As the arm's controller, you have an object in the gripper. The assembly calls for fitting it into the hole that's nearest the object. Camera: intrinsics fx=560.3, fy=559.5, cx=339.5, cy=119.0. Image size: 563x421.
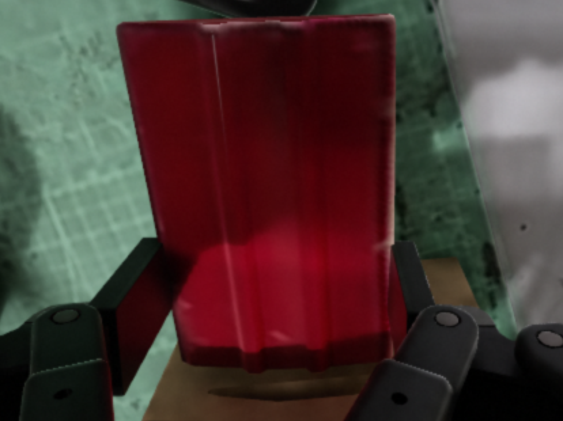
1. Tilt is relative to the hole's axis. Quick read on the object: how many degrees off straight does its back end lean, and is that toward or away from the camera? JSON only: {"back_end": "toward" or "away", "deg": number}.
{"back_end": "toward", "deg": 12}
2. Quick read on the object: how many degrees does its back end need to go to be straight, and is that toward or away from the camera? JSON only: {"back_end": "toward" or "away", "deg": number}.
{"back_end": "away", "deg": 12}
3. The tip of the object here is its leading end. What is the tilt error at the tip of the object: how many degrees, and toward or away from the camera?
12° away from the camera
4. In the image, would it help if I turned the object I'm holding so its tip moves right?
Yes
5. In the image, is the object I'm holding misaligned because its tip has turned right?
No
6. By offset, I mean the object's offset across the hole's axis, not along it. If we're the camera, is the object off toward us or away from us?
away from us
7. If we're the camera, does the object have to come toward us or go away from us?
toward us
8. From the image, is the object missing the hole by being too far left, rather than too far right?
Yes
